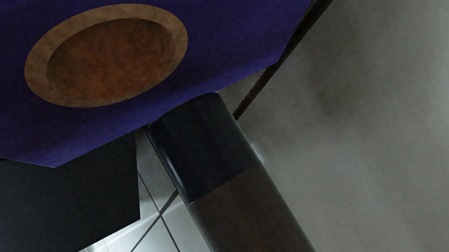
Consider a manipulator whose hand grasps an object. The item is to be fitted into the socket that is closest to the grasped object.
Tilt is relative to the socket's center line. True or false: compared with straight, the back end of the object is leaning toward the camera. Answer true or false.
false

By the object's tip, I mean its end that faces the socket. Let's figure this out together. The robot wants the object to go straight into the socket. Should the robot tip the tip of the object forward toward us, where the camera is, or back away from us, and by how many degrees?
Back away from us, 4.1 degrees.

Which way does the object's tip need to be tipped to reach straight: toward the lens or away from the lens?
Away from the lens, by 4.1°.

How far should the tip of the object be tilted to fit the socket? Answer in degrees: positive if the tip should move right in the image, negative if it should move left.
+2.5°

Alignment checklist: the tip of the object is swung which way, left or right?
left

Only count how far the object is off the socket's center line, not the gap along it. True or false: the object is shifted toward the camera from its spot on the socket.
False

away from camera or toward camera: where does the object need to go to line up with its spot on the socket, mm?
toward camera, 16 mm

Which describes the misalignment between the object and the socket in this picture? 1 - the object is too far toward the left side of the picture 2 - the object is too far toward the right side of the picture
2

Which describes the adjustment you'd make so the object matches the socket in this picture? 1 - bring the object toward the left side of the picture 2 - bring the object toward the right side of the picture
1
